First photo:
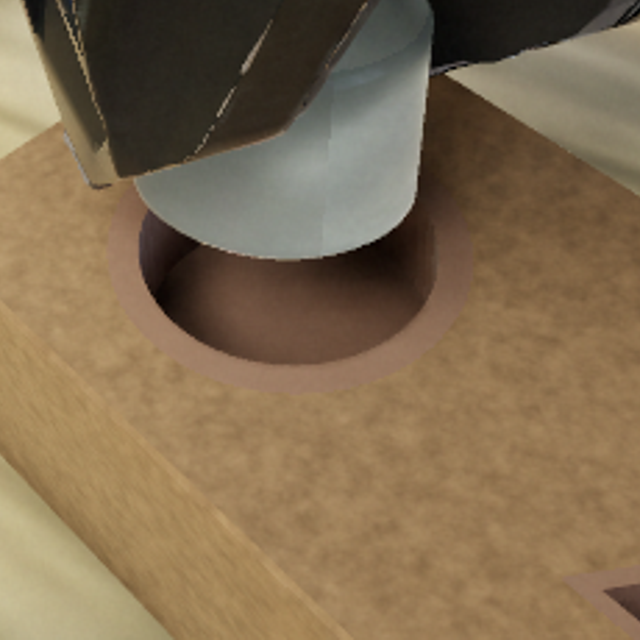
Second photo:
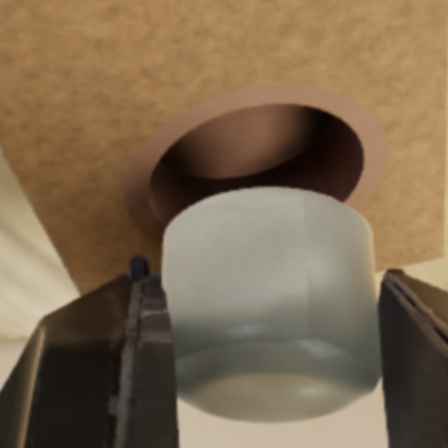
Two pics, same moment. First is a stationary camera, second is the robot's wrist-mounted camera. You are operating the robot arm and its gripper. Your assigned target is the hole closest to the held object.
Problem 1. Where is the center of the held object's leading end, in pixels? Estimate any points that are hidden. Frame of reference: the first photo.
(271, 177)
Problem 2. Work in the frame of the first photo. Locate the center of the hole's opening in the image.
(285, 246)
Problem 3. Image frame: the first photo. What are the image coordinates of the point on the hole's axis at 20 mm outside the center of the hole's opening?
(280, 66)
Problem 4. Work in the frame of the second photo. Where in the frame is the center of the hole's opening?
(256, 181)
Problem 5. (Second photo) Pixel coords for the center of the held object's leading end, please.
(266, 239)
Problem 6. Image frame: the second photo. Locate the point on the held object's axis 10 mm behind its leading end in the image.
(267, 325)
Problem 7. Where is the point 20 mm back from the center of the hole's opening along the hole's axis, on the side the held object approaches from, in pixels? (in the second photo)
(294, 338)
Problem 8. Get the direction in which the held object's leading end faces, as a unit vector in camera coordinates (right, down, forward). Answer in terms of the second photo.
[0.05, -0.89, 0.46]
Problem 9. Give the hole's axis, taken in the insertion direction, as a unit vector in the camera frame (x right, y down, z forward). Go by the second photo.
[-0.11, -0.81, 0.58]
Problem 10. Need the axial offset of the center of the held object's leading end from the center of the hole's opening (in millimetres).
6.5 mm
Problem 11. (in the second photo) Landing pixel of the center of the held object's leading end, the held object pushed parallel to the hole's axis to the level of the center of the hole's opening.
(255, 192)
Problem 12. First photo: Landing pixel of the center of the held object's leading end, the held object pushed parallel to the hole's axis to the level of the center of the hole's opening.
(273, 231)
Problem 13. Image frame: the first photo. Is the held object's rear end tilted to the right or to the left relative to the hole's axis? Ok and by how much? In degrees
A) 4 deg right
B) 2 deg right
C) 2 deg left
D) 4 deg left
A
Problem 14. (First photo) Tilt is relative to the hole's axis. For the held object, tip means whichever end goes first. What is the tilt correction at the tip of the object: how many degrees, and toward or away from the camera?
12° away from the camera
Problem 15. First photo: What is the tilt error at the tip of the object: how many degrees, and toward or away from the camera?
12° toward the camera
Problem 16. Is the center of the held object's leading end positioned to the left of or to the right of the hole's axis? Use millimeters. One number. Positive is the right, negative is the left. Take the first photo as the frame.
-0.9
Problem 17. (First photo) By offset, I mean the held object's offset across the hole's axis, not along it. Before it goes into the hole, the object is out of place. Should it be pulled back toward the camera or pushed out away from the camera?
Pulled back
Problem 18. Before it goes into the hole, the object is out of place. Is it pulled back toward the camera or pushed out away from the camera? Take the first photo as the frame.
Pushed out
